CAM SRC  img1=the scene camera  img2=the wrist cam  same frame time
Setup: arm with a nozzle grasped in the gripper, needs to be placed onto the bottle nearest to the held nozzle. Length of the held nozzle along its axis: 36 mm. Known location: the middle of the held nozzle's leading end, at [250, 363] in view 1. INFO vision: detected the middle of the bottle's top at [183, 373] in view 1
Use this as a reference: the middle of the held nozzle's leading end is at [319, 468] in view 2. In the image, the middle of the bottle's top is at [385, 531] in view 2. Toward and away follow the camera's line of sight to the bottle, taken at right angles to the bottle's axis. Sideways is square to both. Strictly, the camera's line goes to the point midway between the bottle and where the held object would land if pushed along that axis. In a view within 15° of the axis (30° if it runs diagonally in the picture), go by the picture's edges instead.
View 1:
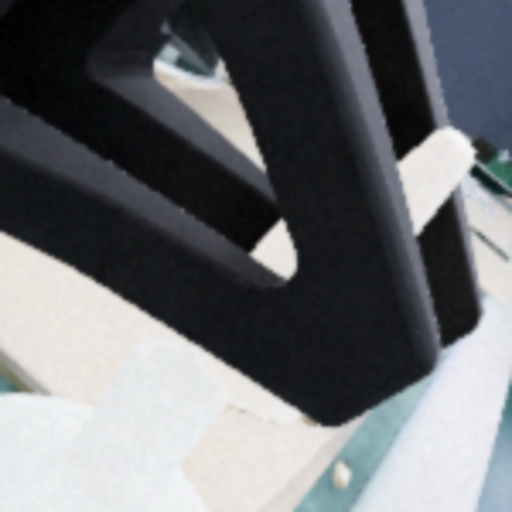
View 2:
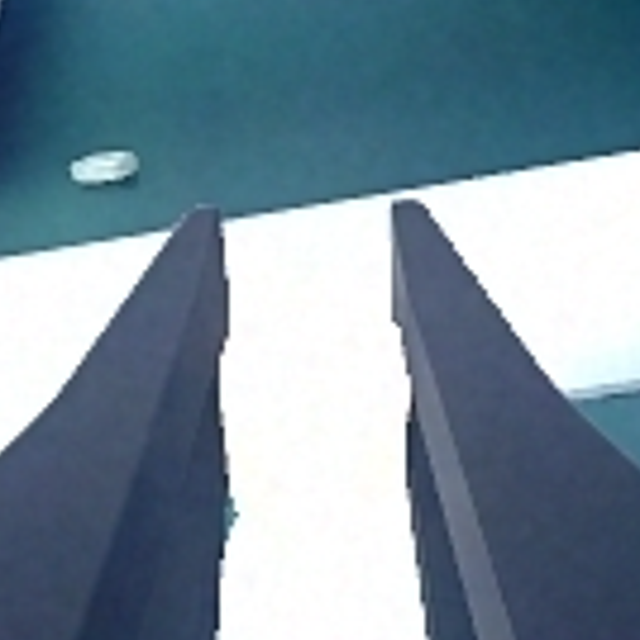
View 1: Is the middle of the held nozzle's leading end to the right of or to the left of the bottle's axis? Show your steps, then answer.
Leading end at [250, 363], bottle at [183, 373]
Gap along the axis ≈ 4.2 mm
Pushed straight on, it lands at [230, 388]
Its miss has a component of 47.3 px to the right
Scale that way ≈ 8.52 px/mm
Offset = 47.3 / 8.52 = 5.6 mm
Final answer: Right

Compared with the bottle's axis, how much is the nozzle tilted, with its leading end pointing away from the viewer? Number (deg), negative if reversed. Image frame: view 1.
+8

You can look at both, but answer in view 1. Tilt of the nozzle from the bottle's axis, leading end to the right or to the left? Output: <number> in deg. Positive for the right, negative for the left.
-4

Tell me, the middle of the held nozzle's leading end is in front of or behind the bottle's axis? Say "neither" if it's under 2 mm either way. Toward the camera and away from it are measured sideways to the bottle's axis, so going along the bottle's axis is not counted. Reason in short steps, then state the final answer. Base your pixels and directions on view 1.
View 1: leading end at [250, 363], bottle at [183, 373]
View 2: leading end at [319, 468], bottle at [385, 531]
Let g be the gap along the axis, d the offset away from view 1's camera, and s the offset to the right in view 1
s ≈ 5.6 mm
In view 1 it looks 5.6 mm out along the axis: 0.9 g + 0.43 d - 0.01 s = 5.6
In view 2 it looks -3.7 mm across the axis (right is positive): -0.99 d + 0.11 s = -3.7
Solving: g = 4.2 mm, d = 4.4 mm
Final answer: Behind
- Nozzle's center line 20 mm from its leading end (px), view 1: [362, 248]
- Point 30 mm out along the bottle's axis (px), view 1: [342, 164]
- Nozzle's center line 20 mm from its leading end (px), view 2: [307, 352]
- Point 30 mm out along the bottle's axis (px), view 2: [334, 401]
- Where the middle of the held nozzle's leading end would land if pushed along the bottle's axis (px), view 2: [326, 484]
